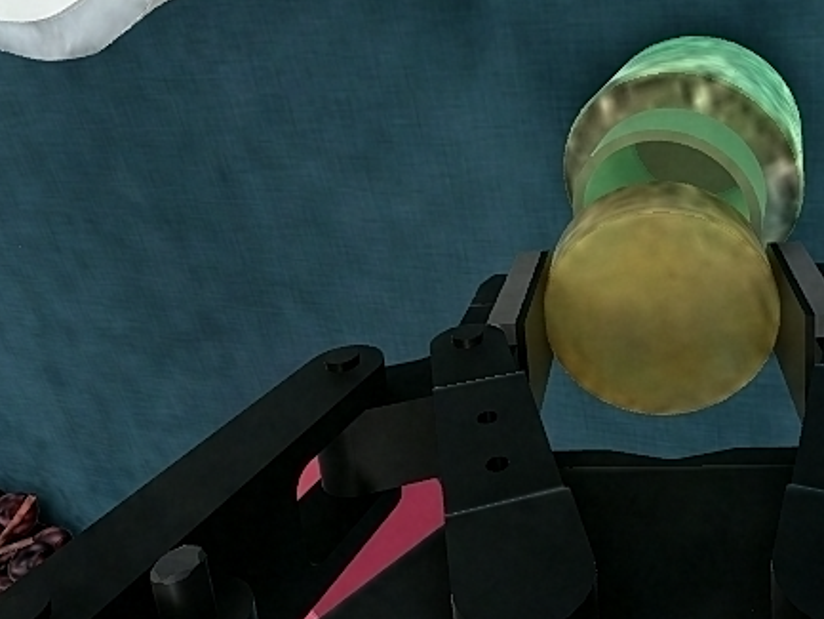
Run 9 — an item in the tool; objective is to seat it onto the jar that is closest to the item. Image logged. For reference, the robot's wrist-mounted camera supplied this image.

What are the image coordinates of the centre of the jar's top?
(664, 218)
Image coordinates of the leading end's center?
(658, 281)
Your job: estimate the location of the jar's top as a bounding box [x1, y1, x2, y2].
[572, 128, 762, 300]
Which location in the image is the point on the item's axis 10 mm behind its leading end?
(660, 306)
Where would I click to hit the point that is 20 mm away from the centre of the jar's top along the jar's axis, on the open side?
(644, 267)
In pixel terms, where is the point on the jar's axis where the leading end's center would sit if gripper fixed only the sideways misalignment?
(657, 234)
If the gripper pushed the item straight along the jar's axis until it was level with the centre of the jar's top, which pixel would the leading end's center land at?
(665, 263)
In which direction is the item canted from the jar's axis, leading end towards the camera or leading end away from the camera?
away
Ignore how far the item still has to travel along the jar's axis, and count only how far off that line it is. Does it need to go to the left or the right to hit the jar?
left
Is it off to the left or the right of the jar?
right
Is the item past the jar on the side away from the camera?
Yes
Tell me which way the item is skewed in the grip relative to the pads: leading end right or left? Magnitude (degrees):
0°
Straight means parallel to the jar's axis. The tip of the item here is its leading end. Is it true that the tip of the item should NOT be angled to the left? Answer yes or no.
yes
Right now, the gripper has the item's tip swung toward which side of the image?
Left
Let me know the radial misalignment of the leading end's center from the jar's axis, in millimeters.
11.5
